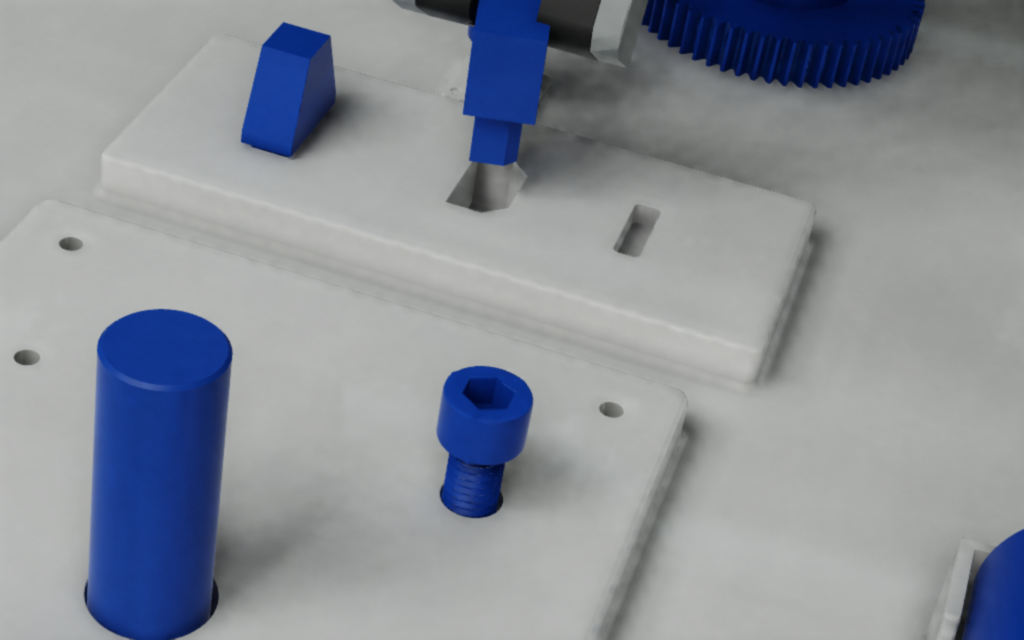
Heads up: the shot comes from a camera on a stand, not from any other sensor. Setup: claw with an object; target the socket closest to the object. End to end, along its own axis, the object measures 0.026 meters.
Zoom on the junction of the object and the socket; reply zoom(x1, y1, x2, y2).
zoom(340, 0, 690, 350)
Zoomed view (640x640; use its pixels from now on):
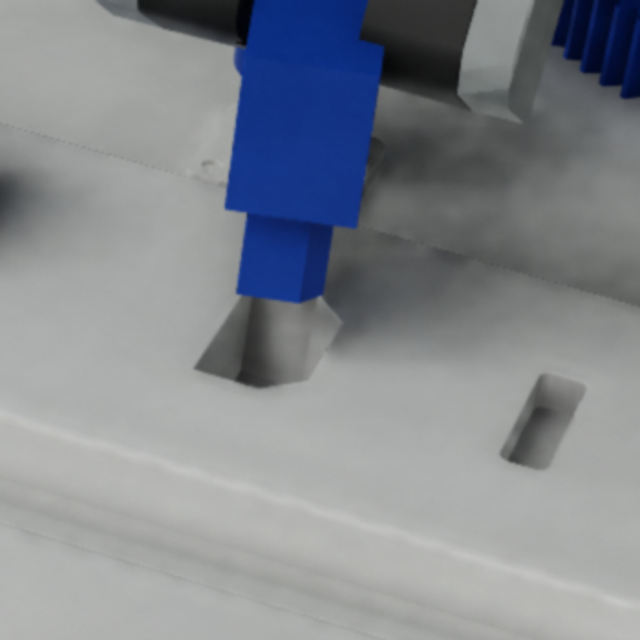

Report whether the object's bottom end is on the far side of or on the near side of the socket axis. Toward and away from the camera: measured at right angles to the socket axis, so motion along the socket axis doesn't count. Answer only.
far side

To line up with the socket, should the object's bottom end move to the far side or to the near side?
near side

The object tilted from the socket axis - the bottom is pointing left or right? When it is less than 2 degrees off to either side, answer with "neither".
neither

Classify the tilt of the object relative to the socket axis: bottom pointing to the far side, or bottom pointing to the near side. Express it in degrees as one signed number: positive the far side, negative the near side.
+1
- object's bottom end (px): (285, 253)
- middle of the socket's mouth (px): (271, 333)
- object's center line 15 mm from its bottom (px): (305, 116)
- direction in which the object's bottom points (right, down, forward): [-0.13, 0.79, 0.60]
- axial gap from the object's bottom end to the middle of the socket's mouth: 8.0 mm
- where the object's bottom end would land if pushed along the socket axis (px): (273, 324)
